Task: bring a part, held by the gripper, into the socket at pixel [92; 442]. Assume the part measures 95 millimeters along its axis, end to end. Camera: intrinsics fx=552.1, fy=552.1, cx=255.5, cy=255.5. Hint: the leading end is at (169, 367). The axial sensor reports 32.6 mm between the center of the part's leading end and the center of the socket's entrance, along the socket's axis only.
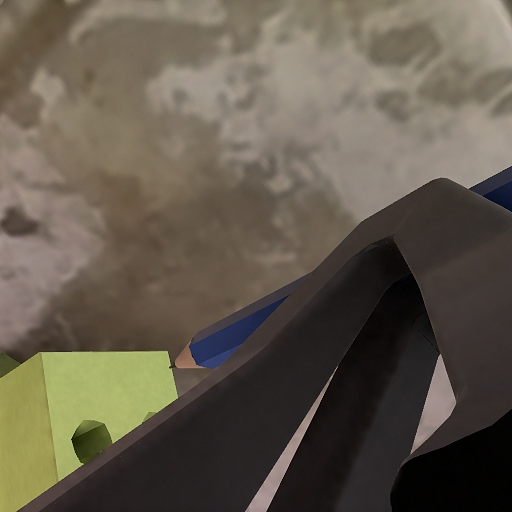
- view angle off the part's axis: 40°
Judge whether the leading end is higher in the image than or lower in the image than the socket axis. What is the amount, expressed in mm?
7.1 mm higher
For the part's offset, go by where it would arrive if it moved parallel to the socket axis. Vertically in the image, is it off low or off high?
High
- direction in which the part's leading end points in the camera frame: [-0.68, 0.41, 0.60]
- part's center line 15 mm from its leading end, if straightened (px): (221, 341)
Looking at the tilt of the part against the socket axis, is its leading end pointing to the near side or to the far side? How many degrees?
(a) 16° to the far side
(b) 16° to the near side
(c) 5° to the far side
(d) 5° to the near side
c
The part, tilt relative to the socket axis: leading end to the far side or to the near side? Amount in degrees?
5° to the far side
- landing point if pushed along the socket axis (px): (79, 414)
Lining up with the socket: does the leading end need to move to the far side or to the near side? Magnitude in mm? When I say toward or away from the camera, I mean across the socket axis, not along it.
0.4 mm to the far side
